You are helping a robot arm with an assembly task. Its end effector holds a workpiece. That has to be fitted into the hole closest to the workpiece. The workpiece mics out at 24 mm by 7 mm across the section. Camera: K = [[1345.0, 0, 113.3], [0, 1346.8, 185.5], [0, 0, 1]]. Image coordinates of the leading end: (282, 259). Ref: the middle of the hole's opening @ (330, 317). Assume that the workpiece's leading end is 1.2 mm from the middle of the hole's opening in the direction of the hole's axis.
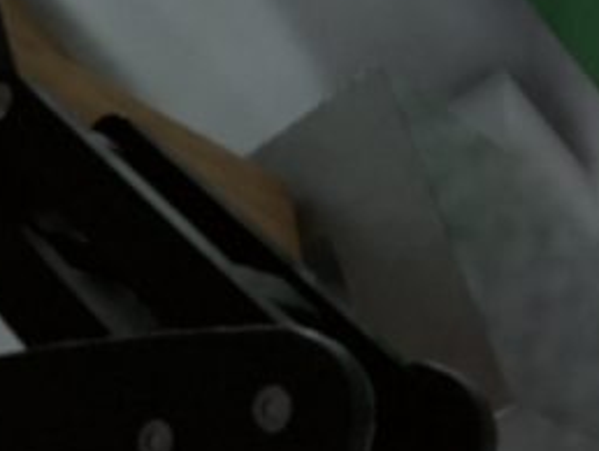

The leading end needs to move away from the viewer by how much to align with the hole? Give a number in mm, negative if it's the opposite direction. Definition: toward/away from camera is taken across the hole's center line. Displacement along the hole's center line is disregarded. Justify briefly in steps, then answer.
Leading end at (282, 259), hole at (330, 317)
Gap along the axis ≈ 1.2 mm
Pushed straight in, it lands at (287, 262)
Its miss has a component of 62.8 px away from the viewer
Scale that way ≈ 5.37 px/mm
Offset = 62.8 / 5.37 = 11.7 mm
So: -11.7

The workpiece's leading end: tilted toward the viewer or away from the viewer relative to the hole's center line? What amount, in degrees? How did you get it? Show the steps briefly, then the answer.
If it were straight, the workpiece would be seen about 41° from end-on
It's seen about 40° from end-on
Its back end leans 41 - 40 = 1° toward the viewer, so its leading end points away from the viewer
So: away, 1 deg

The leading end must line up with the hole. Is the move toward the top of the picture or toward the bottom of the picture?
down

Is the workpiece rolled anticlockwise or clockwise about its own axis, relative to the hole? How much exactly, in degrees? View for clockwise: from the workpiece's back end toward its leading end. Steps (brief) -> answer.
Across its leading end, its midline runs from (271, 189) to (295, 334)
Matched to the hole, that would run from (262, 194) to (305, 329)
So it's rolled about 8° clockwise
So: clockwise, 8 deg

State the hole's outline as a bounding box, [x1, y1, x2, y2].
[286, 232, 379, 407]

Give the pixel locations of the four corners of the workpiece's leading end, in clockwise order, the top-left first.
(252, 198), (289, 180), (315, 326), (275, 342)

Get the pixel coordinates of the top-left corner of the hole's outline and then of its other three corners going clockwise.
(286, 259), (328, 232), (379, 382), (332, 407)

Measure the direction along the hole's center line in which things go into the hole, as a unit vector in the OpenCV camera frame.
[0.68, 0.34, 0.65]

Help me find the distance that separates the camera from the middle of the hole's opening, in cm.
19.4 cm

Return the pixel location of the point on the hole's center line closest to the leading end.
(325, 315)
